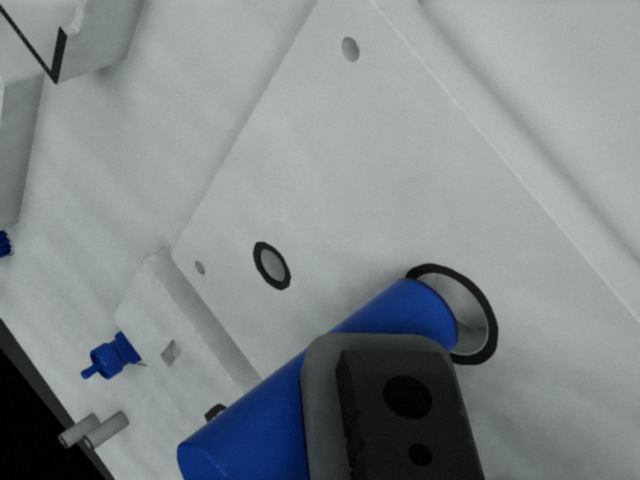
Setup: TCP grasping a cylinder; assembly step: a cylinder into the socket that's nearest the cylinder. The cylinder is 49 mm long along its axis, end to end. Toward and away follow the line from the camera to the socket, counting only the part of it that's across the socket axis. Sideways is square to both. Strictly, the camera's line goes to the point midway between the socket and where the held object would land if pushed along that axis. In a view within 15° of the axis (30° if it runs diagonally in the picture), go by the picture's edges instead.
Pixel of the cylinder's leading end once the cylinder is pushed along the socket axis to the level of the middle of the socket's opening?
[442, 298]

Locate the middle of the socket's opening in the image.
[447, 315]

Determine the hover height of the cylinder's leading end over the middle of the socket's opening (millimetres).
6.2 mm

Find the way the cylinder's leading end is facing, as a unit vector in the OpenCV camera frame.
[0.68, -0.44, 0.59]

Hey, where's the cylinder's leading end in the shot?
[422, 315]

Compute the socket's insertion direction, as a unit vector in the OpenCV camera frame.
[0.68, -0.44, 0.59]

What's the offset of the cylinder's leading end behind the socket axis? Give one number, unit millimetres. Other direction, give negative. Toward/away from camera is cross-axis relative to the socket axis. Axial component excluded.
-2.0

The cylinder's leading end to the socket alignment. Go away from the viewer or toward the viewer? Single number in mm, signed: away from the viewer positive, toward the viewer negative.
2.0

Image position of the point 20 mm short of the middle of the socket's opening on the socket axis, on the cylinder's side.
[379, 374]

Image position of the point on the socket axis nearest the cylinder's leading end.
[427, 332]
